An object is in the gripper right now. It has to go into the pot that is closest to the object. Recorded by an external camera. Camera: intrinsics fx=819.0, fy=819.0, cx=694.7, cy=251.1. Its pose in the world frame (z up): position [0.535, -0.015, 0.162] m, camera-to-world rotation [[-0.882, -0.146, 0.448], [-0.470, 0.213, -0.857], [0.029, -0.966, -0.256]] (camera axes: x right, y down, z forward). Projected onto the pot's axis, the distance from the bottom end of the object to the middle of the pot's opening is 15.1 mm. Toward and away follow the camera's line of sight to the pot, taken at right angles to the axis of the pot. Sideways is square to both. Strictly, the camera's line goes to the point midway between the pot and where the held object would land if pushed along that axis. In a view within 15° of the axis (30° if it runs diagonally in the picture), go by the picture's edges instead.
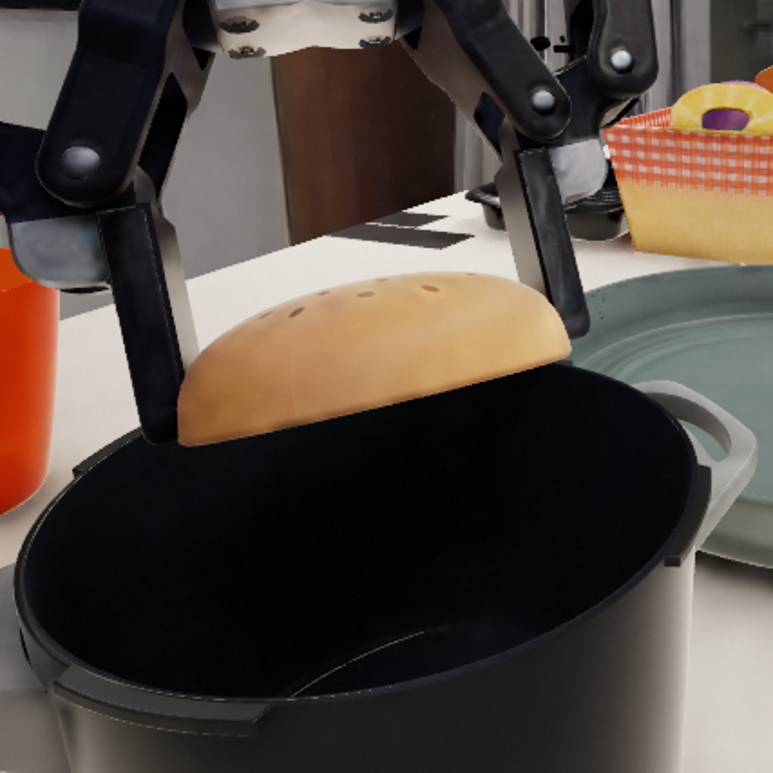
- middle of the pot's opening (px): (399, 470)
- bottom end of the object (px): (393, 399)
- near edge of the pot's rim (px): (415, 681)
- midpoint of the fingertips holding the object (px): (397, 410)
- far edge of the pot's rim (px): (392, 361)
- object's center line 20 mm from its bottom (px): (372, 292)
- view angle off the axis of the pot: 61.4 degrees
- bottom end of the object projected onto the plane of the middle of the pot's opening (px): (398, 473)
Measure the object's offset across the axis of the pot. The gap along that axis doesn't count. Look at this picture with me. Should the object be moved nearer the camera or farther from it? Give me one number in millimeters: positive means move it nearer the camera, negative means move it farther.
-1.1 mm
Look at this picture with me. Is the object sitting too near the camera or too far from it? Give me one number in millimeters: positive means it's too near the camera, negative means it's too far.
+1.1 mm
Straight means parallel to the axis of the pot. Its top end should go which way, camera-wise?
Toward the camera.
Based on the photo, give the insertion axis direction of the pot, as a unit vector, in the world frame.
[0.00, 0.00, -1.00]
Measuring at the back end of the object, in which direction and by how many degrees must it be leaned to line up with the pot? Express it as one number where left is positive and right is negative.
-6.5°
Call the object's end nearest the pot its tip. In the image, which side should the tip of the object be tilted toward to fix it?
Left
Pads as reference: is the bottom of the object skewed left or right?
left
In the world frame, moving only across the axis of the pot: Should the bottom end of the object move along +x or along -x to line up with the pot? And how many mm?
+x, 0.7 mm
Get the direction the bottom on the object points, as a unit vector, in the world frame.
[-0.37, 0.17, -0.92]
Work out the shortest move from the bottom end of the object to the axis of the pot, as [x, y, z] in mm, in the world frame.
[0.7, -1.0, 0.0]
